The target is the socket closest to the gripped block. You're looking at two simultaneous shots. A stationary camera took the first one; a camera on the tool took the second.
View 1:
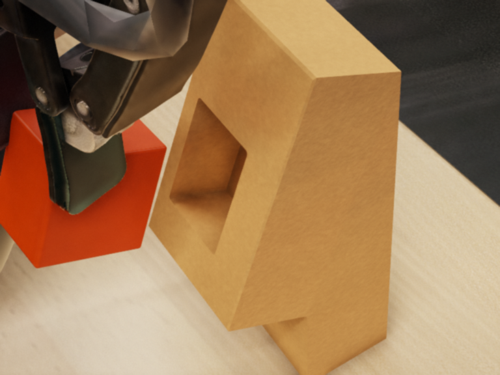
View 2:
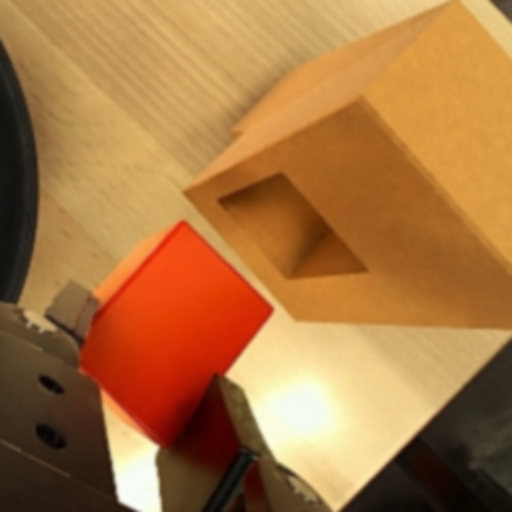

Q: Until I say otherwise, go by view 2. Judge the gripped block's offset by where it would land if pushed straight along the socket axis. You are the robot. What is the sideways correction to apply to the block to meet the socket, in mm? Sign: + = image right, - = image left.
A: +7.6 mm

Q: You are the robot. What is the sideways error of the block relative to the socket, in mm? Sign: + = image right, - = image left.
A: -7.6 mm

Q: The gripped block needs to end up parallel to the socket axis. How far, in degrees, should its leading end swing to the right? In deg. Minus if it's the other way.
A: 3.7

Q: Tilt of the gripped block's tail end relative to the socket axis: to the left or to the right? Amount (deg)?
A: right, 3.7°

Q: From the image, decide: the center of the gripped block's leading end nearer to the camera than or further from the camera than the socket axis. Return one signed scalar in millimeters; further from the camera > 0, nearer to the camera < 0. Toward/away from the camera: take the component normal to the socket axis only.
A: -0.2

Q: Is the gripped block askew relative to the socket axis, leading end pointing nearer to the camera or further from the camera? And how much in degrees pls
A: nearer, 0.7°

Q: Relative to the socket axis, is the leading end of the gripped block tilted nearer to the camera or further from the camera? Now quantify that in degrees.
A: nearer, 0.7°

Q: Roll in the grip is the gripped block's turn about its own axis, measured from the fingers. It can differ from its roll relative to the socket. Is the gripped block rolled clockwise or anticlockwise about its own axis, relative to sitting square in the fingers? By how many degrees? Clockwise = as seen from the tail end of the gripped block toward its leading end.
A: clockwise, 3.5°

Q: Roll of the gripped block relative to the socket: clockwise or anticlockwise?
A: anticlockwise
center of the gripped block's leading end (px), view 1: [130, 173]
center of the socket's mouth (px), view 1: [206, 176]
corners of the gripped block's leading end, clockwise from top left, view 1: [119, 96], [169, 146], [141, 249], [95, 197]
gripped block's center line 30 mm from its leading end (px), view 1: [42, 187]
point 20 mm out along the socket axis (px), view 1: [149, 183]
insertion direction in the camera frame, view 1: [0.82, -0.10, 0.56]
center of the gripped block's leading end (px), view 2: [202, 270]
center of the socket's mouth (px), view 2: [284, 231]
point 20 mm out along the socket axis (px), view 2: [231, 288]
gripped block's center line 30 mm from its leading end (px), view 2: [116, 370]
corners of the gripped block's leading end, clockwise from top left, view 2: [141, 239], [184, 217], [278, 309], [216, 312]
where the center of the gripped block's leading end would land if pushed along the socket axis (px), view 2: [261, 210]
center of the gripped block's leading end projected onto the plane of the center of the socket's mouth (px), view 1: [193, 166]

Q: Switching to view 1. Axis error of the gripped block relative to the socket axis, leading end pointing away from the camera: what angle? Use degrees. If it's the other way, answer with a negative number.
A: 3.0

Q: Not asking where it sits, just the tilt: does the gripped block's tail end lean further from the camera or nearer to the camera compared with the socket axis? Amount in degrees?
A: nearer, 3.0°
